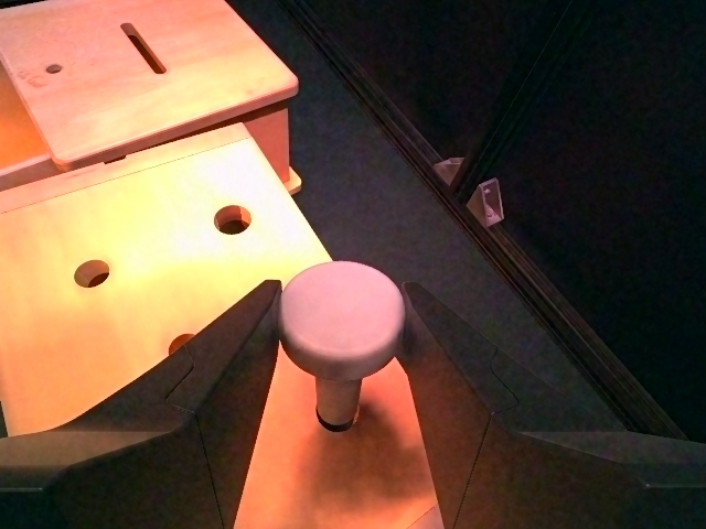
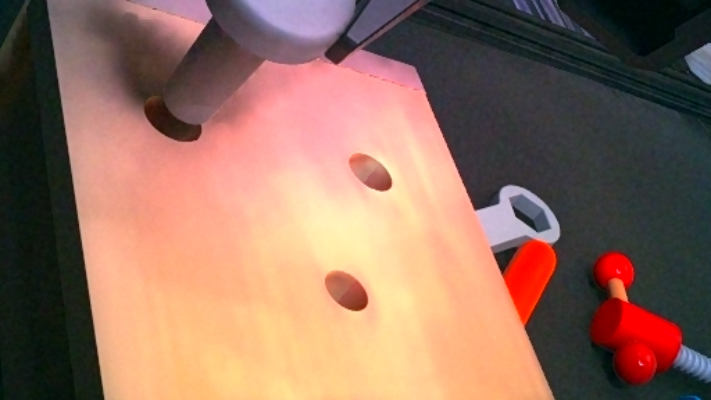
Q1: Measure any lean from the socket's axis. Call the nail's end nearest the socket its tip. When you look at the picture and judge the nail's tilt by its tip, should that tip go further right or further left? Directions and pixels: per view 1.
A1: The tip should go further left.

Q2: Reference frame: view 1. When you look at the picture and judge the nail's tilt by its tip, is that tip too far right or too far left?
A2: The tip is too far right.

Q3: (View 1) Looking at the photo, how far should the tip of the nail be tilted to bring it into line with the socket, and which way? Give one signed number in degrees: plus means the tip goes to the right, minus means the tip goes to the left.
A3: -4°

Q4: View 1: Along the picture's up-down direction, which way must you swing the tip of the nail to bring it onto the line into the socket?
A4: Upward

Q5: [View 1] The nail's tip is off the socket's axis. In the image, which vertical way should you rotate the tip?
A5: Up

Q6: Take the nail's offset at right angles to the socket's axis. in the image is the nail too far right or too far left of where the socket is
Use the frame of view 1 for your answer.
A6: too far left
